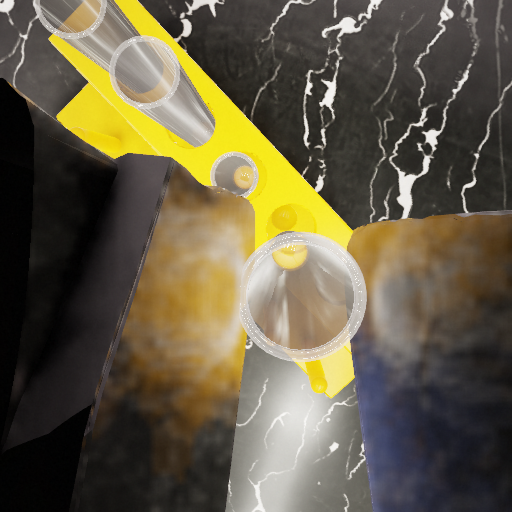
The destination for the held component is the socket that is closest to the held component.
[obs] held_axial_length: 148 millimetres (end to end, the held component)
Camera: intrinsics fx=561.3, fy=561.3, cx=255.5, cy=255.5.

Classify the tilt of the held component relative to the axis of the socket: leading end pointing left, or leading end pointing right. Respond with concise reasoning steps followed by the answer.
Leading end at [289, 250]
50 mm back along its center line: [290, 256]
If it were straight, that would be at [297, 271]
The difference has a component of 6.9 px left
At about 3.41 px/mm, that's 6.9 / 3.41 = 2.0 mm
Its tail end leans asin(2.0 / 50) = 2° that way, so its leading end points right
So: right
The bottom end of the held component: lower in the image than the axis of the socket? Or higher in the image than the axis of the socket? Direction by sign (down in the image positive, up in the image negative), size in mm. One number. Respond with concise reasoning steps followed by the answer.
Leading end at [289, 250], socket at [291, 228]
Gap along the axis ≈ 34.5 mm
Pushed straight in, it lands at [285, 240]
Its miss has a component of 12.0 px down in the image
Scale that way ≈ 2.25 px/mm
Offset = 12.0 / 2.25 = 5.3 mm
So: +5.3
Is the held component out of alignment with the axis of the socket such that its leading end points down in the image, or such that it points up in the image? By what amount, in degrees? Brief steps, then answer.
Leading end at [289, 250]
50 mm back along its center line: [290, 256]
If it were straight, that would be at [297, 271]
The difference has a component of 14.4 px up in the image
At about 3.37 px/mm, that's 14.4 / 3.37 = 4.3 mm
Its tail end leans asin(4.3 / 50) = 5° that way, so its leading end points down in the image
So: 5° down
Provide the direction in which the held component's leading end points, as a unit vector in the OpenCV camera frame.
[0.05, -0.05, 1.00]
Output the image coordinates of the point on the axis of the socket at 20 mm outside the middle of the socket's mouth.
[293, 233]
